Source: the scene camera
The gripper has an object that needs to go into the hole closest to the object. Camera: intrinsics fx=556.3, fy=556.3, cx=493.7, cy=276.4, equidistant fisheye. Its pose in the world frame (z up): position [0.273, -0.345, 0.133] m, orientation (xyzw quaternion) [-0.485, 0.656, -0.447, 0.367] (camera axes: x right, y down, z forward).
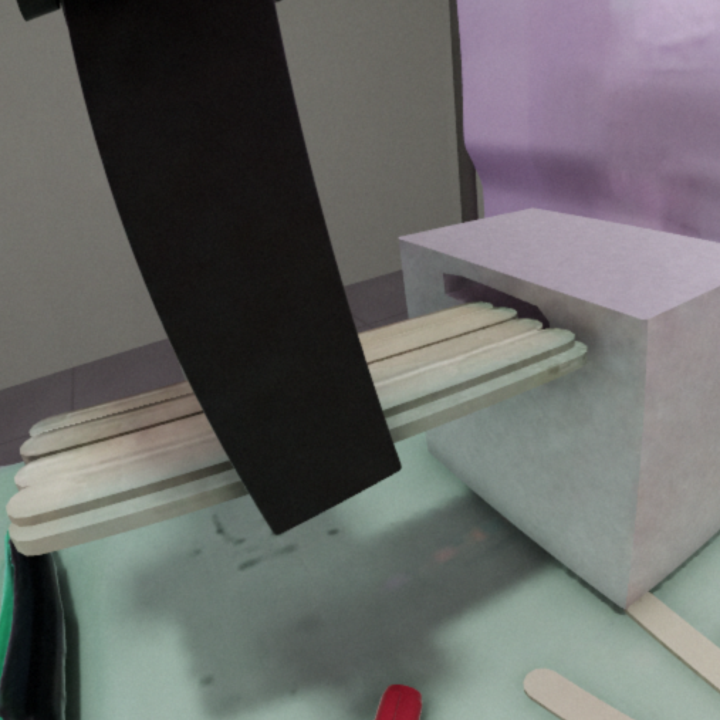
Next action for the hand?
Move the object 9.0 mm toward the top of the picture and 16.7 mm away from the viewer. Then push it straight in.
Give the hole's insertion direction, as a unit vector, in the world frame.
[0.36, -0.93, 0.00]
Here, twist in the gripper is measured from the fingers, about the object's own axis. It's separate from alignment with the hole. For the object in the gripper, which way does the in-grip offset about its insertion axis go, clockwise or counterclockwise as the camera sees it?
counterclockwise
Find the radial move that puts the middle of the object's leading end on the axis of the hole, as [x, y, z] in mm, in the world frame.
[17.7, 6.8, 0.1]
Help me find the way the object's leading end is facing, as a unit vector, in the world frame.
[0.35, -0.94, -0.02]
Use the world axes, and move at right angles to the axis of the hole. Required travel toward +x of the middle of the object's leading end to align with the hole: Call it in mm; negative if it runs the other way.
17.7
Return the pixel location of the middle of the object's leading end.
(531, 324)
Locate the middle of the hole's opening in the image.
(490, 300)
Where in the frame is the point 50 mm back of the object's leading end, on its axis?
(331, 389)
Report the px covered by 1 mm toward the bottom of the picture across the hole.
3.8
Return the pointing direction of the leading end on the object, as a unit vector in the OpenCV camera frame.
[0.81, -0.21, 0.55]
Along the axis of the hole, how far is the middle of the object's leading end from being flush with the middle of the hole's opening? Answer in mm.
1.5 mm
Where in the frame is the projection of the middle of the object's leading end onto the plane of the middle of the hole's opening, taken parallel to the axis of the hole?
(536, 322)
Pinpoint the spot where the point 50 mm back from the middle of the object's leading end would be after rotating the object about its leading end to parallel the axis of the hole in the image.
(332, 394)
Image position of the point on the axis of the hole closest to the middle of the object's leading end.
(485, 302)
